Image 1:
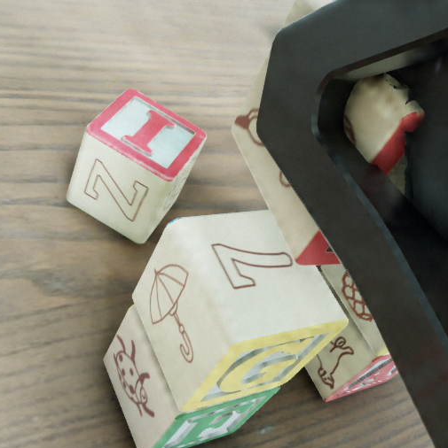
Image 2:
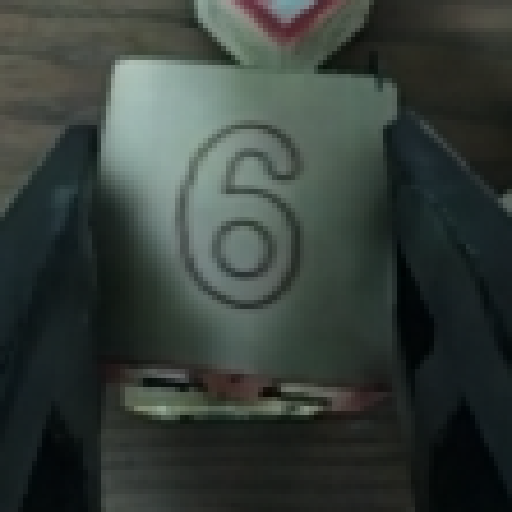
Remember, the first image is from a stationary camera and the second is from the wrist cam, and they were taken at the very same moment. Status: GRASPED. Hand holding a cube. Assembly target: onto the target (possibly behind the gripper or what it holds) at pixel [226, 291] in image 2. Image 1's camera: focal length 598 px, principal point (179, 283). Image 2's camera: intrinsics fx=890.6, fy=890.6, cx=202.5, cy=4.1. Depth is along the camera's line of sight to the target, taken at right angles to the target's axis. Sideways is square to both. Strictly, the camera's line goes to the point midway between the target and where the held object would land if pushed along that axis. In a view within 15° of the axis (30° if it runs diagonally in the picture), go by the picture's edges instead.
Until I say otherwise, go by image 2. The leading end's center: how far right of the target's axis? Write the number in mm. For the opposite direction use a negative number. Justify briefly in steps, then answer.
Leading end at (241, 268), target at (226, 291)
Gap along the axis ≈ 21.1 mm
Pushed straight on, it lands at (241, 293)
Its miss has a component of 15.3 px right
Scale that way ≈ 6.8 px/mm
Offset = 15.3 / 6.8 = 2.2 mm
=> 2.2

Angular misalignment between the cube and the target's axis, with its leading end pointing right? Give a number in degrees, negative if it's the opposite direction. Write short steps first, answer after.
Leading end at (241, 268)
20 mm back along its center line: (241, 231)
If it were straight, that would be at (241, 235)
The difference has a component of 0.1 px right
At about 9.48 px/mm, that's 0.1 / 9.48 = 0.0 mm
Its top leans asin(0.0 / 20) = 0° that way
=> 0

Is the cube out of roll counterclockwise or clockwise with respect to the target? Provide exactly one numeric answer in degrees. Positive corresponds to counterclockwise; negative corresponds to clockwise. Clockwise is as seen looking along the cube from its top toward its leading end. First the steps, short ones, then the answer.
Across its leading end, its midline runs from (127, 257) to (358, 280)
Matched to the target, that would run from (126, 270) to (358, 267)
So it's rolled about 6° clockwise
=> -6

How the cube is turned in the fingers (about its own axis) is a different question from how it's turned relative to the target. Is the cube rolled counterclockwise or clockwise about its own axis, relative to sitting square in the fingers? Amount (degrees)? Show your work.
Across its leading end, its midline runs from (127, 257) to (358, 280)
Square in the fingers, that would run from (126, 273) to (358, 263)
So it's rolled about 8° clockwise
=> clockwise, 8 deg

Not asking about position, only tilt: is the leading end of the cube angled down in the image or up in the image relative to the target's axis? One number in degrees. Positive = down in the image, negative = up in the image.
1
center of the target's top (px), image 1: (262, 268)
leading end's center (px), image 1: (326, 198)
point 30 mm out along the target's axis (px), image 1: (343, 160)
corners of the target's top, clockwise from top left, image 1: (171, 216), (284, 206), (353, 320), (235, 346)
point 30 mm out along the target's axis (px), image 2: (222, 252)
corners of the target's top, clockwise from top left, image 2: (130, 190), (319, 187), (333, 404), (124, 406)
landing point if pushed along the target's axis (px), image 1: (272, 268)
